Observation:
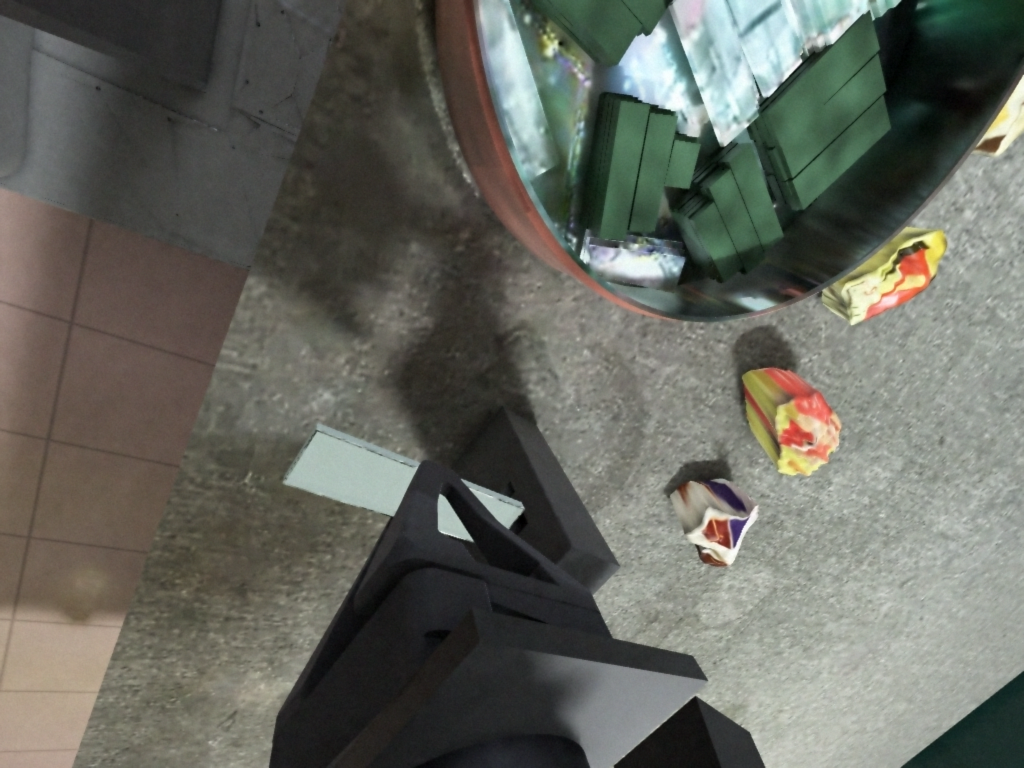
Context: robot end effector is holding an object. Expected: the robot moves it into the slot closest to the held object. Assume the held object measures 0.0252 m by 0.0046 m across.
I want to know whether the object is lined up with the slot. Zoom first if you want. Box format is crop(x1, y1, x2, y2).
crop(310, 400, 620, 710)
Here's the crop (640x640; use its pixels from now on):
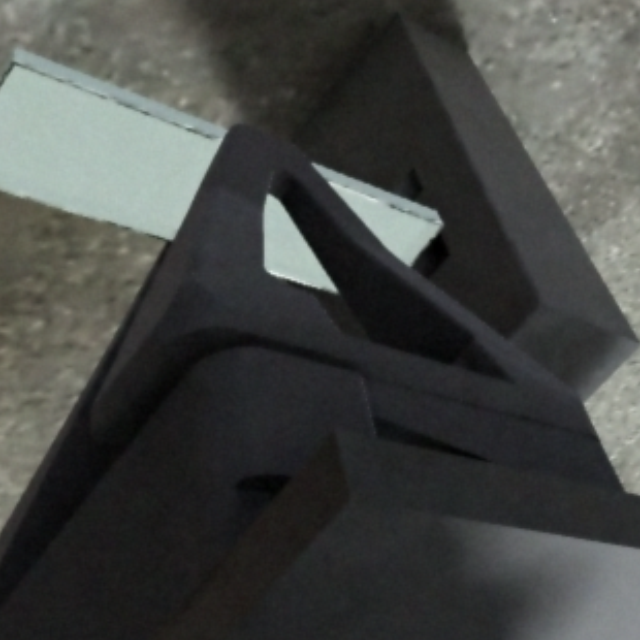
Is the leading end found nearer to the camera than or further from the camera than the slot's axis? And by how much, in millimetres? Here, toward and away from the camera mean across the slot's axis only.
0.1 mm further
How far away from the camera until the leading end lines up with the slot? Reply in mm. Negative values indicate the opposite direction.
-0.1
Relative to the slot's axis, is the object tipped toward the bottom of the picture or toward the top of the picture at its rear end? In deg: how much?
2.5 degrees down
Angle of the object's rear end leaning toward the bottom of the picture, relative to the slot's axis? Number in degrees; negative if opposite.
2.5
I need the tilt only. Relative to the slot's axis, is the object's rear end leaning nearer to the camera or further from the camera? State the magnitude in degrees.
0.2 degrees nearer
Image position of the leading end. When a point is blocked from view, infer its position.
(407, 259)
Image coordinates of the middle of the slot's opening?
(404, 286)
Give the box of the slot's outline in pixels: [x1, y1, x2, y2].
[361, 227, 449, 345]
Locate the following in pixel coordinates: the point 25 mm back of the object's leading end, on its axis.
(317, 227)
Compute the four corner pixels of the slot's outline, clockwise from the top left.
(438, 227), (449, 254), (369, 345), (361, 315)
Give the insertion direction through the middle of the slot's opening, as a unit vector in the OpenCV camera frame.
[0.75, 0.47, 0.48]
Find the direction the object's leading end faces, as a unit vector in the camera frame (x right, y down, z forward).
[0.76, 0.43, 0.49]
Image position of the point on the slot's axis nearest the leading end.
(398, 284)
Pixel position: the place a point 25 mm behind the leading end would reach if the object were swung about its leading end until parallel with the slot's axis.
(318, 222)
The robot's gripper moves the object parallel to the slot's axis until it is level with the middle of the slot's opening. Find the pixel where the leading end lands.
(413, 261)
